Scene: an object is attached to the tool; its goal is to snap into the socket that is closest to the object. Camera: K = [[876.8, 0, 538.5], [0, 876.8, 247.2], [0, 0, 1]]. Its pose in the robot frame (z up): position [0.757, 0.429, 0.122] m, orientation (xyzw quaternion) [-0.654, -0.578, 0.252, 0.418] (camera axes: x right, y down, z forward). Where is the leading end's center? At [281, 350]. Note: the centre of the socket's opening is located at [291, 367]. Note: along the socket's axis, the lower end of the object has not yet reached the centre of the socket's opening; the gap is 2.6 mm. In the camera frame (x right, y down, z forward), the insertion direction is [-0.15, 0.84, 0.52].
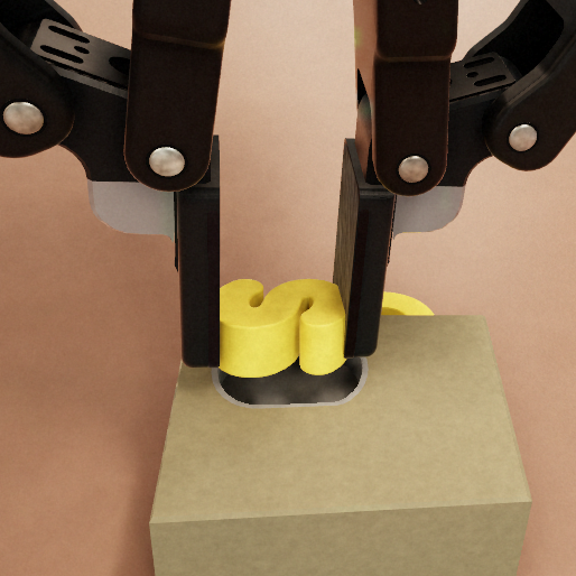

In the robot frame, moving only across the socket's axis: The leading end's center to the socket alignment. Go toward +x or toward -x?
+x
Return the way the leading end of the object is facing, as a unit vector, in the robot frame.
[0.15, 0.01, -0.99]
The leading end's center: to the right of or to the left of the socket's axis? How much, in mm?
Left, 1.8 mm
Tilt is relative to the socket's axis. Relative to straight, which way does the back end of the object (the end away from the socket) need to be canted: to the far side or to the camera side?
Camera side
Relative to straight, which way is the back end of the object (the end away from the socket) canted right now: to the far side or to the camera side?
Far side
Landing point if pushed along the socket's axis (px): [281, 360]
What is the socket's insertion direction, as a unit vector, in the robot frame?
[0.00, 0.00, -1.00]
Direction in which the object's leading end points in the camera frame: [-0.11, 0.91, 0.40]
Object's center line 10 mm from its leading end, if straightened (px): [281, 308]
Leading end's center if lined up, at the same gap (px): [291, 356]
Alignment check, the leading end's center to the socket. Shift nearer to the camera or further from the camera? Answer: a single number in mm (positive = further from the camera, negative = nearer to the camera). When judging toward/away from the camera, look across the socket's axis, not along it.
-2.0
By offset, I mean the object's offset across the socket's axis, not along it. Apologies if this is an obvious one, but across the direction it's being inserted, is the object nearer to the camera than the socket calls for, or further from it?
further
